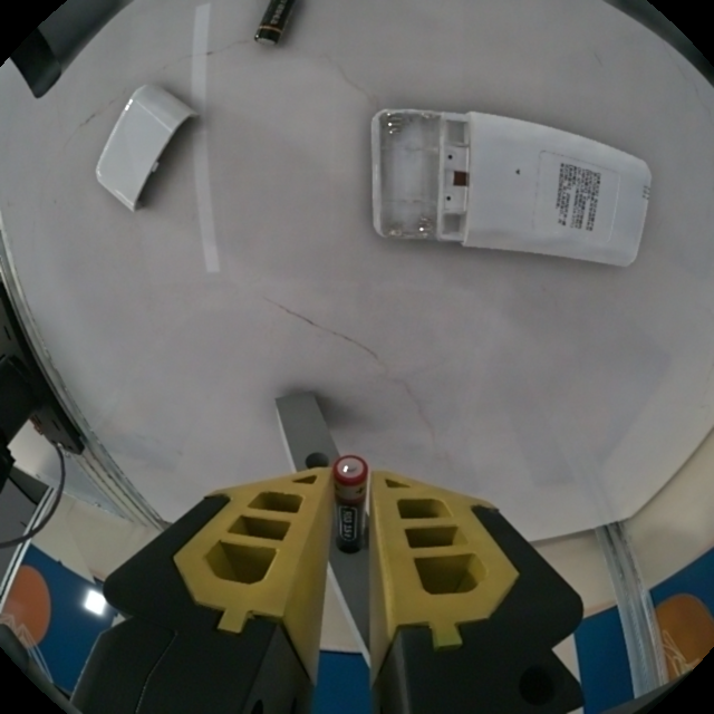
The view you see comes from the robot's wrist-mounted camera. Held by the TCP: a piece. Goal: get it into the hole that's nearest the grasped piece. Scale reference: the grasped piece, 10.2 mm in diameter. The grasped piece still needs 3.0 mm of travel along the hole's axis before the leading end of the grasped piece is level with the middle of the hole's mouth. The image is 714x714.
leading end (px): [350, 535]
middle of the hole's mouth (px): [349, 541]
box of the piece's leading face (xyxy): [337, 524, 363, 546]
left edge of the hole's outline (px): [335, 540]
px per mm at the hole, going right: 2.6
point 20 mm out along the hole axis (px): [350, 520]
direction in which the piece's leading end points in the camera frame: [-0.02, 0.85, 0.52]
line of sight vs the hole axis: 21.3°
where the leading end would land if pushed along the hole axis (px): [350, 537]
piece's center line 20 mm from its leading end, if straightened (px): [351, 513]
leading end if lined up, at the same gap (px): [350, 538]
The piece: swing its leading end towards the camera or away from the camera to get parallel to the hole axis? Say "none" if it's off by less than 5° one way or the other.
none
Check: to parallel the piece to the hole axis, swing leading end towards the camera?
no
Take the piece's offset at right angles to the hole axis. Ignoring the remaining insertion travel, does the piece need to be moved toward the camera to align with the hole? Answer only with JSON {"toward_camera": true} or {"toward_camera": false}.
{"toward_camera": true}
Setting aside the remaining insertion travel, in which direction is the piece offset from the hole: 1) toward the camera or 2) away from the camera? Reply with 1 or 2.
2
